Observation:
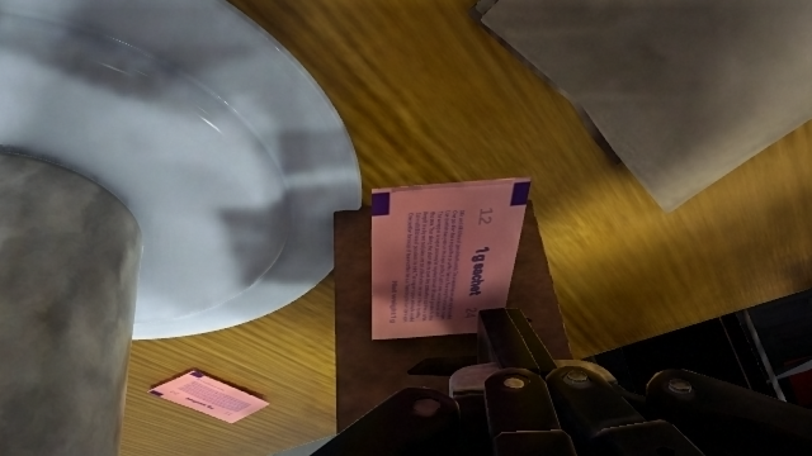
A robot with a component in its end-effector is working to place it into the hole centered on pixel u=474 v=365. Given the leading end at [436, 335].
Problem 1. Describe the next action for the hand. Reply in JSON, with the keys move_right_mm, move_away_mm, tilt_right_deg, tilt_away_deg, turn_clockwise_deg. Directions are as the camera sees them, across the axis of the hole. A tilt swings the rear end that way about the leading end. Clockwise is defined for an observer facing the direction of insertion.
{"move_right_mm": 12.2, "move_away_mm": -1.0, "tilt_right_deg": 2, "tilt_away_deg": -2, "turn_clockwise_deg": 0}

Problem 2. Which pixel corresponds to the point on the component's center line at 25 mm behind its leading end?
[442, 284]

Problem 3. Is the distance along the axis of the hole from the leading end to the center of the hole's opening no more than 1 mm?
No

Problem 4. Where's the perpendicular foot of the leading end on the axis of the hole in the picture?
[479, 349]

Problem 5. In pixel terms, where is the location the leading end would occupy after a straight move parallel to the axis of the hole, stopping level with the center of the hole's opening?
[434, 352]

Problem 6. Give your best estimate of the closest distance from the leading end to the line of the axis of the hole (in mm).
12
